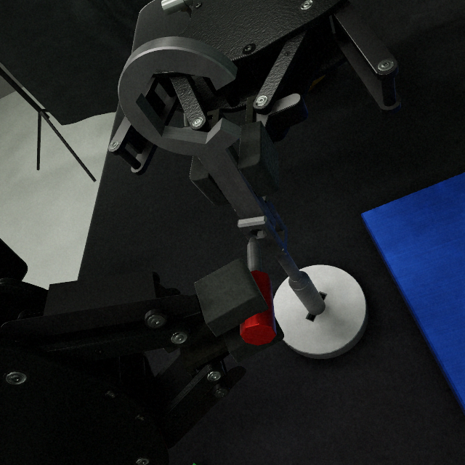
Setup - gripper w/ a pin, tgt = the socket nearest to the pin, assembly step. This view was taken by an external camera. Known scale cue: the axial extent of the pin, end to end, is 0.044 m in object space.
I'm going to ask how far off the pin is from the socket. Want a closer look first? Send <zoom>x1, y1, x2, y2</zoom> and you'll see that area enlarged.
<zoom>200, 220, 310, 330</zoom>
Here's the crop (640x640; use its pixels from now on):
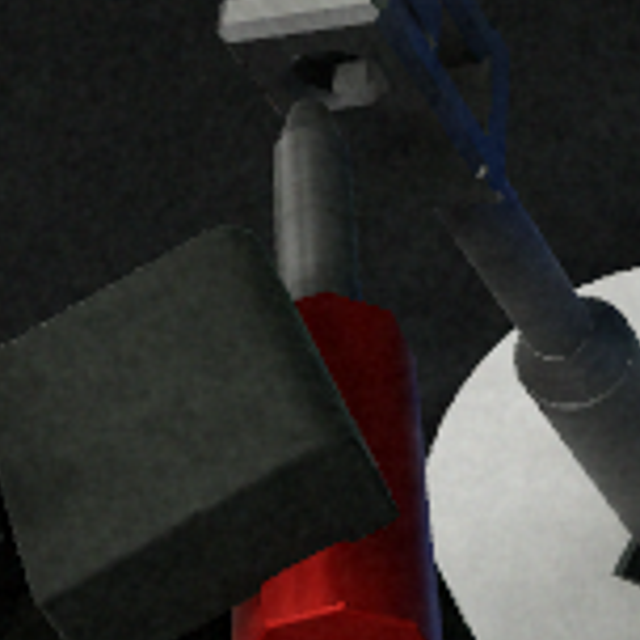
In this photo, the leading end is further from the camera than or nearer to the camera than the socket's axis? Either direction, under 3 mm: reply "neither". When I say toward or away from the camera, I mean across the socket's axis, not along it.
neither
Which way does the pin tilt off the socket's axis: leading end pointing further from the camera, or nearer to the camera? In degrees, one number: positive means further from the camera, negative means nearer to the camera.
+20
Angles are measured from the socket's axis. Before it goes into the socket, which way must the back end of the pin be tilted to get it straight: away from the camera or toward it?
The back end must be tilted 20° away from the camera.
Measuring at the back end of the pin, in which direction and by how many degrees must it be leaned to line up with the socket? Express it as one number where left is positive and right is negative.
+6°
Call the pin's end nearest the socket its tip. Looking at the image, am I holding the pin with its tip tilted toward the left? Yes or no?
Yes
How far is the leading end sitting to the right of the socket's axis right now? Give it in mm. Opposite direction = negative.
-1.4
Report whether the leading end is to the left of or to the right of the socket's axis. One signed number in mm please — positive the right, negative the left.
-1.4
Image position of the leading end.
[309, 111]
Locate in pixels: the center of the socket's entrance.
[334, 78]
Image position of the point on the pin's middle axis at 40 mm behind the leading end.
[336, 612]
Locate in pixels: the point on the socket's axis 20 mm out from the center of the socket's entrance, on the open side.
[307, 355]
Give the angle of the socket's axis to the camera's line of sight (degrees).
59 deg
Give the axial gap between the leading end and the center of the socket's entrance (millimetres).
2.4 mm
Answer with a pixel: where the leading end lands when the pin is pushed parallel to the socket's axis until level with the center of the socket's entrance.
[312, 81]
